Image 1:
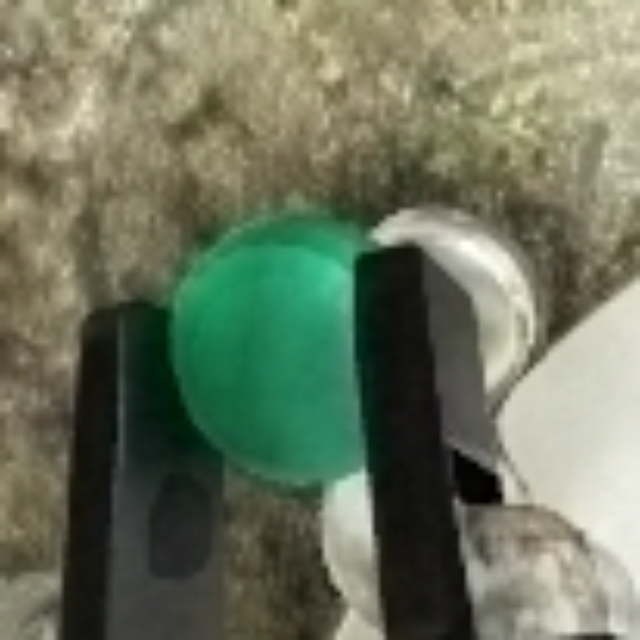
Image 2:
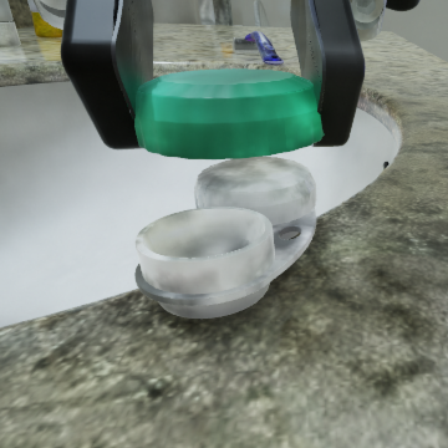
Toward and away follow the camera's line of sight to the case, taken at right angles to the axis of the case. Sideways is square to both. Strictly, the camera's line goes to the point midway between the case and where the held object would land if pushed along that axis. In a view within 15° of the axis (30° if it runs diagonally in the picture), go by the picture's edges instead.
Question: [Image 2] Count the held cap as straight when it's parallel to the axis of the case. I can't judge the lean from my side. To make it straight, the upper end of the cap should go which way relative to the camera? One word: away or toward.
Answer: toward

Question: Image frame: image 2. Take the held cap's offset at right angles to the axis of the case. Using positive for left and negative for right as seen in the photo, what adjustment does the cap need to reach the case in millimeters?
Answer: +7.9 mm

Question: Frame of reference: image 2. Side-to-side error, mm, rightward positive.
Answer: 7.9 mm

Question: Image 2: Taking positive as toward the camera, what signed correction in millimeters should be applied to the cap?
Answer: -8.6 mm

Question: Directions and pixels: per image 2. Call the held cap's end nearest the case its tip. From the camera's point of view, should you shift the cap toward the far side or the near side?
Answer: The far side
